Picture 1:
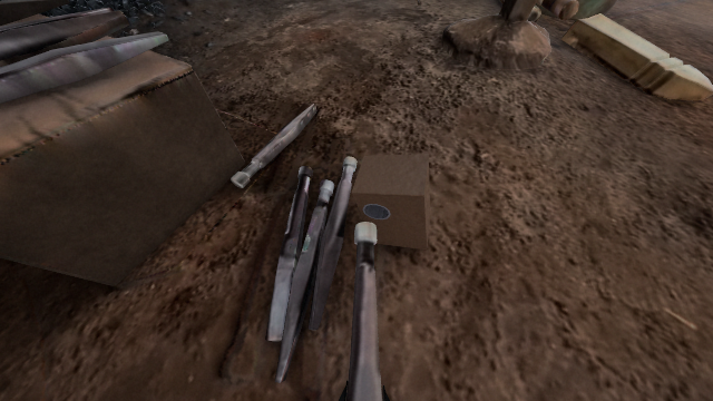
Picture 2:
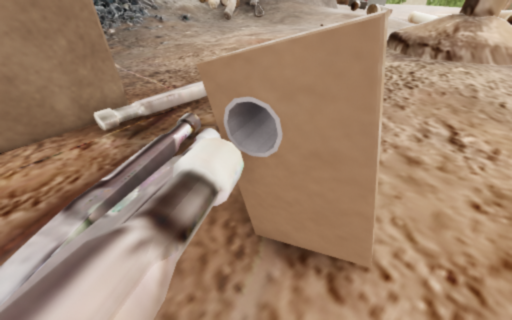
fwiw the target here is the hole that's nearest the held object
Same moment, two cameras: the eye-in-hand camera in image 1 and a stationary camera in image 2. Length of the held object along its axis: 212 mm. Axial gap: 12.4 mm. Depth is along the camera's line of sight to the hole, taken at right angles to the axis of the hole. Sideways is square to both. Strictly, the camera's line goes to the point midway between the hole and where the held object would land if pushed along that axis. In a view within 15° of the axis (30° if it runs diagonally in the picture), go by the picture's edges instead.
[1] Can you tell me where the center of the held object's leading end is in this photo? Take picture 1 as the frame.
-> (365, 226)

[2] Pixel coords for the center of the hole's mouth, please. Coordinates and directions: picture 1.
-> (376, 212)

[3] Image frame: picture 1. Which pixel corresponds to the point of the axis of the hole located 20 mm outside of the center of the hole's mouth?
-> (371, 230)

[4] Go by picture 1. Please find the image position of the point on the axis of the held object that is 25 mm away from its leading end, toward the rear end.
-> (365, 250)

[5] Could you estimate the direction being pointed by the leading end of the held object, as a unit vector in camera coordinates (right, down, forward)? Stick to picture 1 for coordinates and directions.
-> [0.04, -0.76, 0.65]

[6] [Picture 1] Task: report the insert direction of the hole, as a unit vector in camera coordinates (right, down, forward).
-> [0.26, -0.79, 0.55]

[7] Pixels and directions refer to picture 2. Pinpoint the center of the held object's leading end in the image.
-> (220, 158)

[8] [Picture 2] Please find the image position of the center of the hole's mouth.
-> (251, 129)

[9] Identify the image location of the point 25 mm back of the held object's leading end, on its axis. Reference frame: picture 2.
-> (185, 201)

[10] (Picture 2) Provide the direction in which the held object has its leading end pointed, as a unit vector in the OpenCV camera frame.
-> [0.26, -0.49, 0.83]

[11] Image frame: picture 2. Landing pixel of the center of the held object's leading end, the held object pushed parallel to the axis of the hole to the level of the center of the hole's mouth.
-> (237, 143)

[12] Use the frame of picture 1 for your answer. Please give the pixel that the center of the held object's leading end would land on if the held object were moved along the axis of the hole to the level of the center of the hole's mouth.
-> (368, 215)

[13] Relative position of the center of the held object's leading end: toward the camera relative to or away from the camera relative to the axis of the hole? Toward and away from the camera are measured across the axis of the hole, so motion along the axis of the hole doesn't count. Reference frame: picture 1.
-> Away

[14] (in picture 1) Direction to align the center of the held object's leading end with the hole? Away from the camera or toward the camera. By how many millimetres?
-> Toward, 9.3 mm

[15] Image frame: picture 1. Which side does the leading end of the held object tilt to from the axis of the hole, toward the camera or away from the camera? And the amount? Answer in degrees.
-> Away, 7°

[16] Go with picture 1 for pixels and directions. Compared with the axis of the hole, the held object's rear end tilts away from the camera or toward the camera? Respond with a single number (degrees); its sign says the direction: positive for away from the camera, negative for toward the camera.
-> -7

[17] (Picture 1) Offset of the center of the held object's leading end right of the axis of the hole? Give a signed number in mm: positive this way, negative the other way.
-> -6.1

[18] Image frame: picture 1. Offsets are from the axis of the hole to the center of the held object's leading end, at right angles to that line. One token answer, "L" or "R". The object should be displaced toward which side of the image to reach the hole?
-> R

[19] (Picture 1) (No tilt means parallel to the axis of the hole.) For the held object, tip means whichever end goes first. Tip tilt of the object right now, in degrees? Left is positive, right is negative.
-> +12°
